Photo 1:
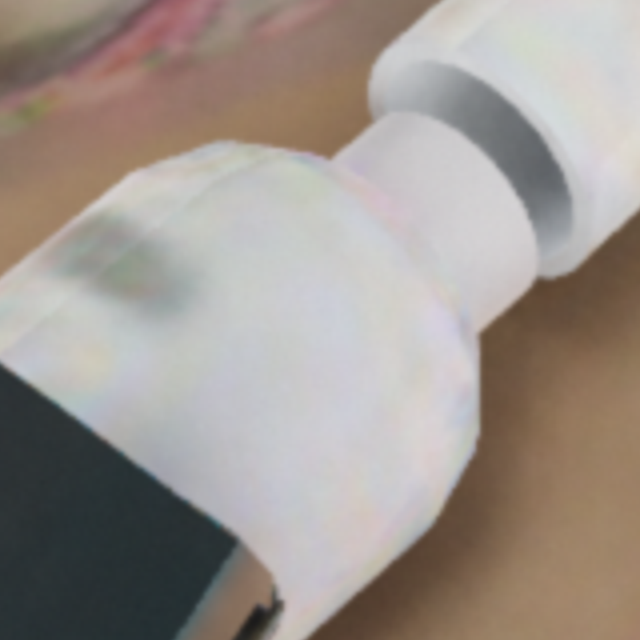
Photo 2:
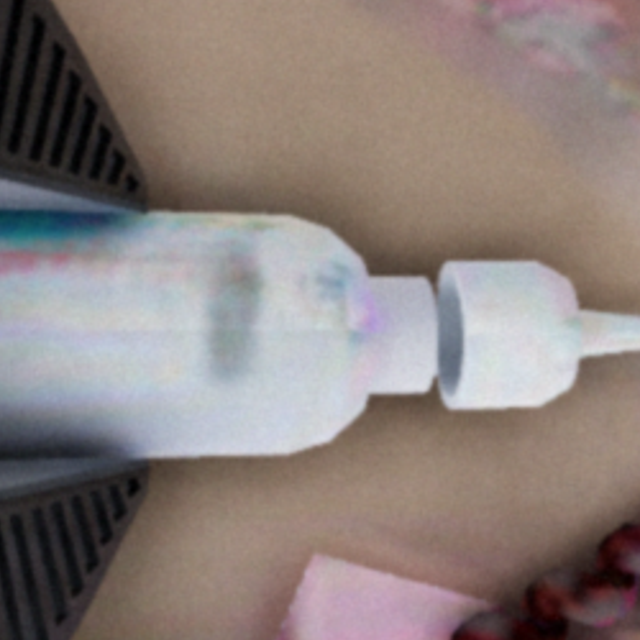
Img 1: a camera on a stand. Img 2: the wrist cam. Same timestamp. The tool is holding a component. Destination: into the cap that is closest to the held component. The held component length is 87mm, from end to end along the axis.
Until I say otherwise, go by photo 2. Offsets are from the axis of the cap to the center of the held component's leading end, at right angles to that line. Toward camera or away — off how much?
1.6 mm away from the camera.

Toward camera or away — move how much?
1.6 mm toward the camera.

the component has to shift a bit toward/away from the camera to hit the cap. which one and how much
toward, 1.6 mm

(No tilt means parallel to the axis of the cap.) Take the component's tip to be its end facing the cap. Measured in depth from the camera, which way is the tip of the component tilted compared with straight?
Away from the camera
